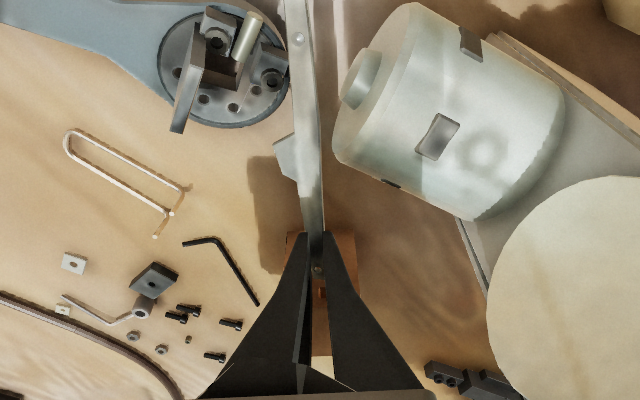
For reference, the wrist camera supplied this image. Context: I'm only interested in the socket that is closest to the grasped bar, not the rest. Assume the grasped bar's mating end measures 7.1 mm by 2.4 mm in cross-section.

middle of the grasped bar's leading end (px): (320, 277)
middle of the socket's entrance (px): (331, 292)
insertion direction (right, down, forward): [0.05, 0.82, 0.56]
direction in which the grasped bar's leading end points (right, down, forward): [0.07, 0.82, 0.57]
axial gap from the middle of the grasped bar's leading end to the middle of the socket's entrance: 6.8 mm
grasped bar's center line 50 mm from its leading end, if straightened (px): (311, 165)
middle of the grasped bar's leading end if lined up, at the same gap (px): (331, 279)
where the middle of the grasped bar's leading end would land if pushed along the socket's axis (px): (321, 290)

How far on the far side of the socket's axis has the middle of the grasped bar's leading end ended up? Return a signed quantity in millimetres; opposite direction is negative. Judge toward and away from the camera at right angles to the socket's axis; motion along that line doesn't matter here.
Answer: 1.6

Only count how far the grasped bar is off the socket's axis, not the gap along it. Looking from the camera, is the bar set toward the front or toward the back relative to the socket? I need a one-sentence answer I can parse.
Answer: It is set toward the back.

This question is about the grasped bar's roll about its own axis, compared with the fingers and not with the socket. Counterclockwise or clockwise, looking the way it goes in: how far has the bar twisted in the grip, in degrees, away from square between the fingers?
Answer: clockwise, 14 degrees

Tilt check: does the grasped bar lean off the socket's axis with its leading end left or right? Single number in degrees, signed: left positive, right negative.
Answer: -1

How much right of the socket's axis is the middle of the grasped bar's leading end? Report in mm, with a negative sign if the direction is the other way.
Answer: -4.2

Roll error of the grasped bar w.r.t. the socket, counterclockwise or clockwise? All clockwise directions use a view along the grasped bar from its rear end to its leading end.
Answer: clockwise
